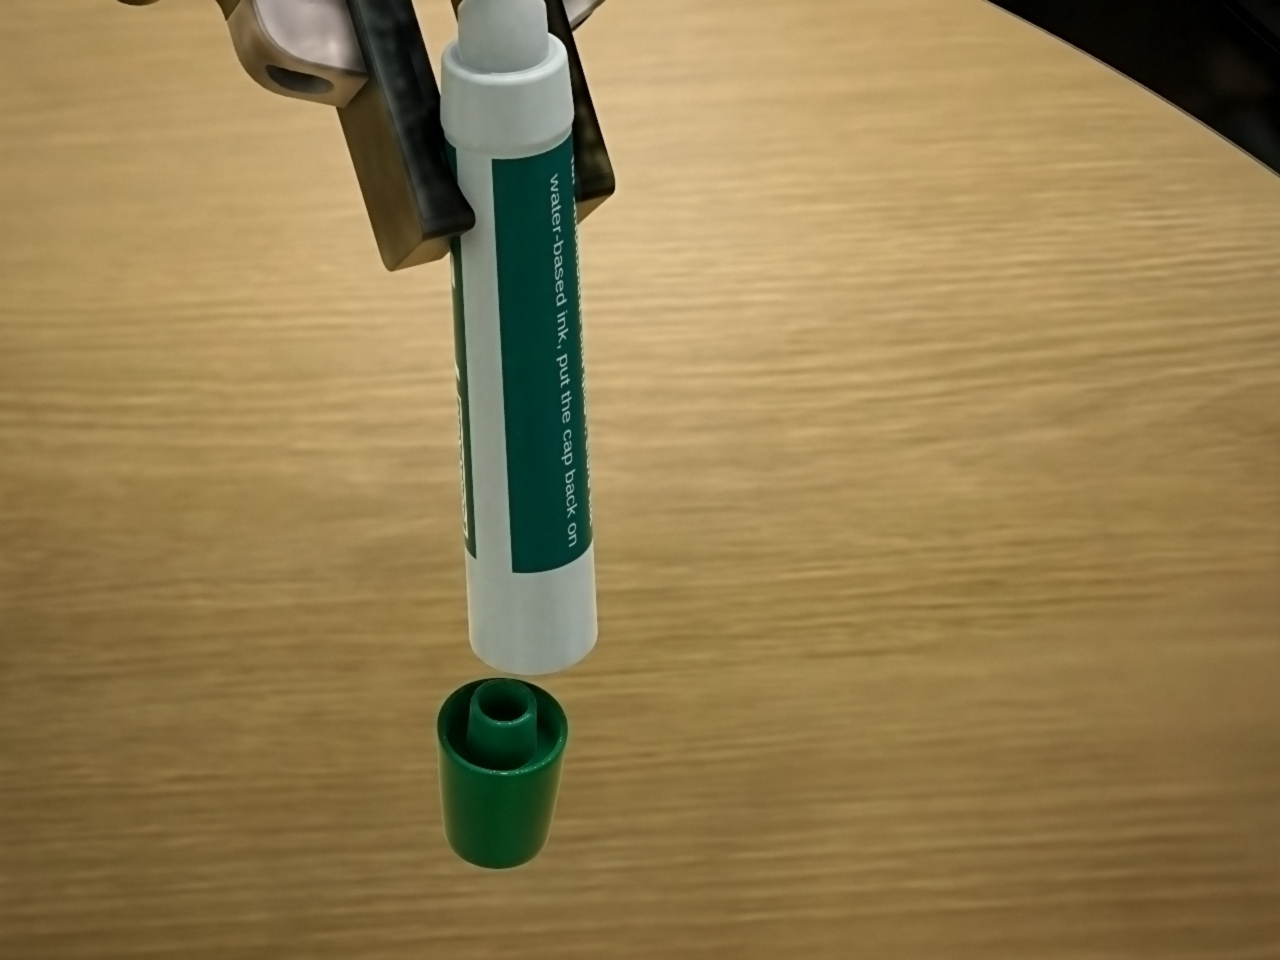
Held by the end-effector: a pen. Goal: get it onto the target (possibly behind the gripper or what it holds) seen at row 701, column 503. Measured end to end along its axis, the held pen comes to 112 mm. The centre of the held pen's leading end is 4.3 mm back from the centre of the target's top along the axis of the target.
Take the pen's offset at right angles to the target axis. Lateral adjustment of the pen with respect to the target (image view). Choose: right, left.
Left
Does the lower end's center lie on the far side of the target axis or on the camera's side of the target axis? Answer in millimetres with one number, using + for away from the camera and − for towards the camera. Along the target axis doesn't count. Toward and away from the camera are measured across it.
+8.5
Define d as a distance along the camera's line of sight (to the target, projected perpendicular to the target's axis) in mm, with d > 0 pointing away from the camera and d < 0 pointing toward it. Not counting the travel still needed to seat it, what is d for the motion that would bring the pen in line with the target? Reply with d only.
-8.5
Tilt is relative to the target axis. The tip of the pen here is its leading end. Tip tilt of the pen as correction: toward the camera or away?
As correction, the tip should be tilted 11° away from the camera.
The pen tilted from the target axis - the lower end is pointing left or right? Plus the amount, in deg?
Right, 5°
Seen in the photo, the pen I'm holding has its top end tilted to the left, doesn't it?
Yes
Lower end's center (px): [533, 638]
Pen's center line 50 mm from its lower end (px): [518, 339]
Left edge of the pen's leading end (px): [469, 639]
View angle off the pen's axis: 53°
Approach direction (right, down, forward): [-0.06, 0.71, 0.70]
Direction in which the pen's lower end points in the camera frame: [0.02, 0.83, 0.56]
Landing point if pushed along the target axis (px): [532, 658]
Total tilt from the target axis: 12°
